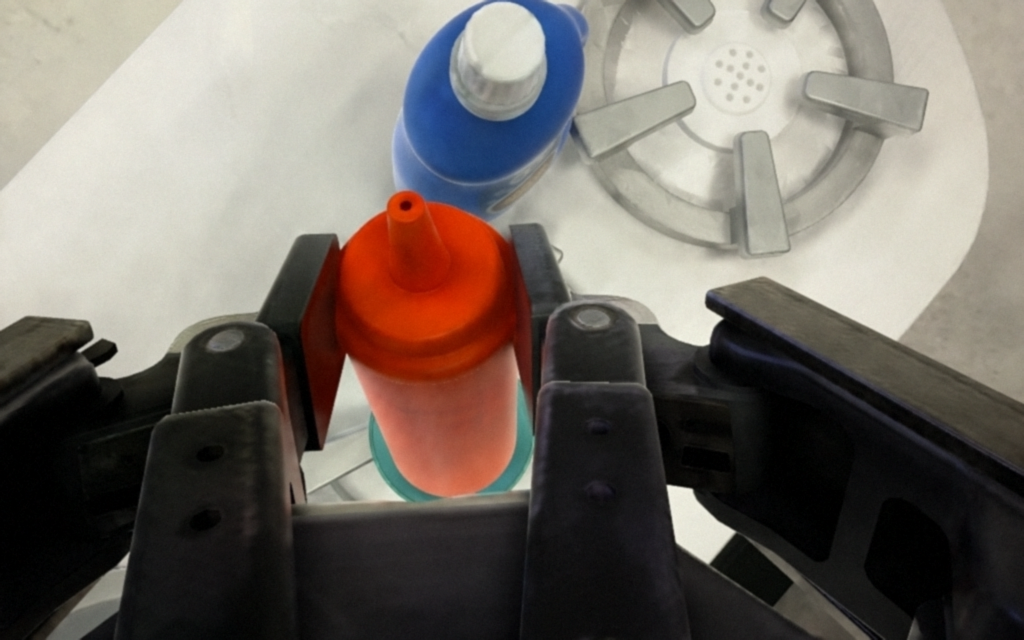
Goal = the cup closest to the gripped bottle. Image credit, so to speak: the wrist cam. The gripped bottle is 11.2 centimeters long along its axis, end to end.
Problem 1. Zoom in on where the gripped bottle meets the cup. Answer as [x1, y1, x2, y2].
[90, 50, 680, 640]
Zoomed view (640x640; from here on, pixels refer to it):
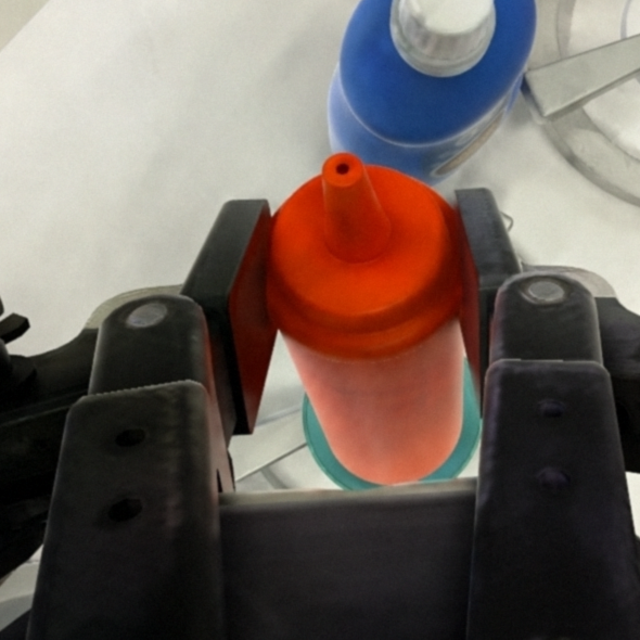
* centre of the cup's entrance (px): [394, 413]
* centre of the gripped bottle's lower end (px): [393, 418]
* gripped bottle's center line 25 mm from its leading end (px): [387, 384]
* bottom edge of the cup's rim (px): [394, 499]
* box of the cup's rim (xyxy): [307, 327, 480, 498]
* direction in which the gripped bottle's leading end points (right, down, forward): [-0.01, 0.44, 0.90]
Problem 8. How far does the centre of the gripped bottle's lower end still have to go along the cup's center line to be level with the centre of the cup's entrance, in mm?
Unclear from nearly end-on: roughly 0 to 18 mm. A look from the side would help.
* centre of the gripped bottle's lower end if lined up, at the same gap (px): [395, 419]
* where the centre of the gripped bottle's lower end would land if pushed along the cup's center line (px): [393, 411]
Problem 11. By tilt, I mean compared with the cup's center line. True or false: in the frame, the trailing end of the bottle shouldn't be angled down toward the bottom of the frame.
False
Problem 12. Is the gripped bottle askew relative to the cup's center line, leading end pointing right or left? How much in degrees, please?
4.3° right
